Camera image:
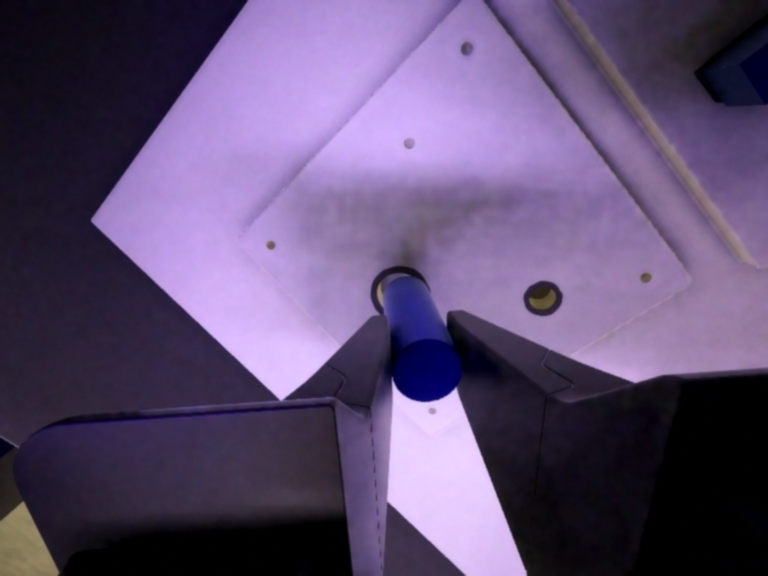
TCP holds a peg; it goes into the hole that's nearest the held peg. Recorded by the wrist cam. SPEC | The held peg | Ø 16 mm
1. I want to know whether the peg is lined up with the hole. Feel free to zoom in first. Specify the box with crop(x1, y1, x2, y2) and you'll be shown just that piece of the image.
crop(310, 180, 530, 400)
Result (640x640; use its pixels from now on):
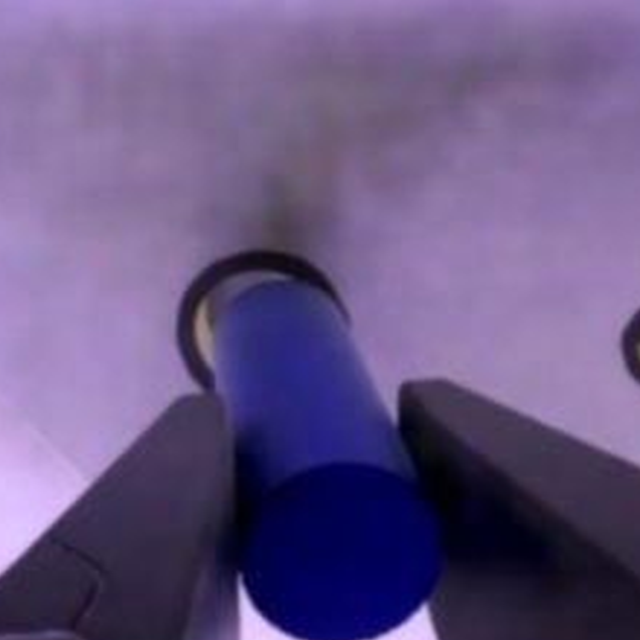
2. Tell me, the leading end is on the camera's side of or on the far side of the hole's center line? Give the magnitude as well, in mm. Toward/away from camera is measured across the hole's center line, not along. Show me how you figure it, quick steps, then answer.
Leading end at [280, 344], hole at [262, 335]
Gap along the axis ≈ 9.9 mm
Pushed straight in, it lands at [289, 312]
Its miss has a component of 30.4 px towards the camera
Scale that way ≈ 7.41 px/mm
Offset = 30.4 / 7.41 = 4.1 mm
So: 4.1 mm to the camera's side
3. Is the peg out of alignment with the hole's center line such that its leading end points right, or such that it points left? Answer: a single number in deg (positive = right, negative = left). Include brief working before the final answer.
Leading end at [280, 344]
30 mm back along its center line: [311, 452]
If it were straight, that would be at [242, 471]
The difference has a component of 59.9 px right
At about 10.81 px/mm, that's 59.9 / 10.81 = 5.5 mm
Its tail end leans asin(5.5 / 30) = 11° that way, so its leading end points left
So: -11
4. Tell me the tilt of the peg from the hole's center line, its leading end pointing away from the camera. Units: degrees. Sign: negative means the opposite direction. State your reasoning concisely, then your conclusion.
Leading end at [280, 344]
30 mm back along its center line: [311, 452]
If it were straight, that would be at [242, 471]
The difference has a component of 35.7 px towards the camera
At about 9.42 px/mm, that's 35.7 / 9.42 = 3.8 mm
Its tail end leans asin(3.8 / 30) = 7° that way, so its leading end points away from the camera
So: 7
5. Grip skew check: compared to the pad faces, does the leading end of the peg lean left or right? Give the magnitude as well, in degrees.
0°
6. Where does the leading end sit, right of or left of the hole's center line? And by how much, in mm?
2.4 mm right
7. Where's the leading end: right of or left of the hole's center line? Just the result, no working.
right
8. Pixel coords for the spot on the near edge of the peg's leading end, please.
[299, 279]
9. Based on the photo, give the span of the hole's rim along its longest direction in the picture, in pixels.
138
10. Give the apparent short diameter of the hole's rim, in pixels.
125
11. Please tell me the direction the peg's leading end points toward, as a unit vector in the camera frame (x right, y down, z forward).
[-0.05, -0.31, 0.95]
